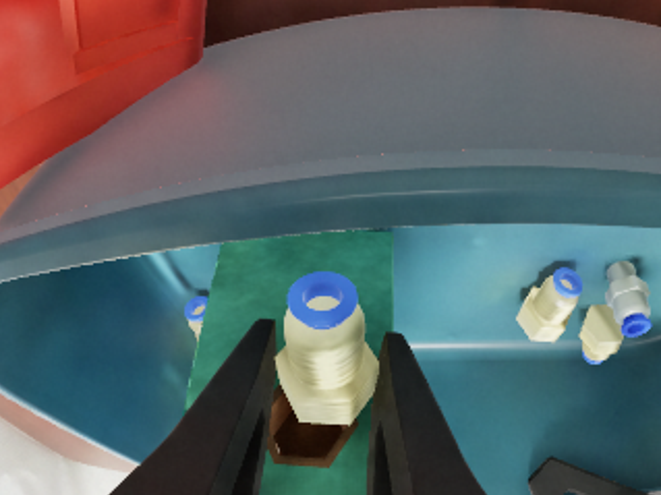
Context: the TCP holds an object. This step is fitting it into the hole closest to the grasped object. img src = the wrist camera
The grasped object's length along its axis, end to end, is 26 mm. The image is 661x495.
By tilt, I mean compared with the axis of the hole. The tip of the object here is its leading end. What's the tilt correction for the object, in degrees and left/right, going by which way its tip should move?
2° right

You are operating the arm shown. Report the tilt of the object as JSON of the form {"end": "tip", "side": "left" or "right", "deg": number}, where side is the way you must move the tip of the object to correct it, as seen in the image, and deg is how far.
{"end": "tip", "side": "right", "deg": 2}

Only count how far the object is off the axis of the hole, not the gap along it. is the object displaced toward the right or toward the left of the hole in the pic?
toward the right

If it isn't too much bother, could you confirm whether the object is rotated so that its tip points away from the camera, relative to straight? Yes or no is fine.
No

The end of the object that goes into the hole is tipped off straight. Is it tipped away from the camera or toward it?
toward

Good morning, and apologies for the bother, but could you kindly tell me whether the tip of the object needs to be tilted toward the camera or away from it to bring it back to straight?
Away

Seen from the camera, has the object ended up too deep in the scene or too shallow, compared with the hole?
Too shallow

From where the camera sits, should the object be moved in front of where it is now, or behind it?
behind
